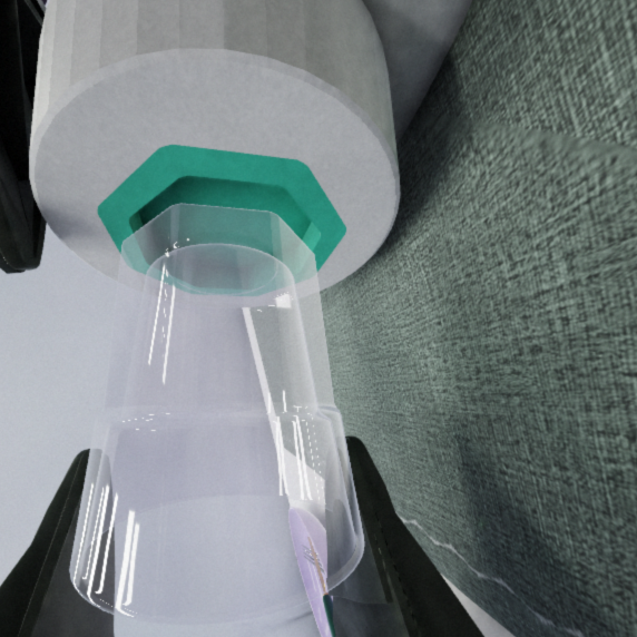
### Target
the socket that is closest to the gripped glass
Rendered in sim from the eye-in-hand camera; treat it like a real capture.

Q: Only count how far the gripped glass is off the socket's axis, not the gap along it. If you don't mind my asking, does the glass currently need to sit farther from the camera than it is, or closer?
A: farther
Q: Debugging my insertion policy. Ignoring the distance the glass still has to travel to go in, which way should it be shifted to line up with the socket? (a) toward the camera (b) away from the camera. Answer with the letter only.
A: b
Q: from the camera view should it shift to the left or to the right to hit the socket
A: to the right
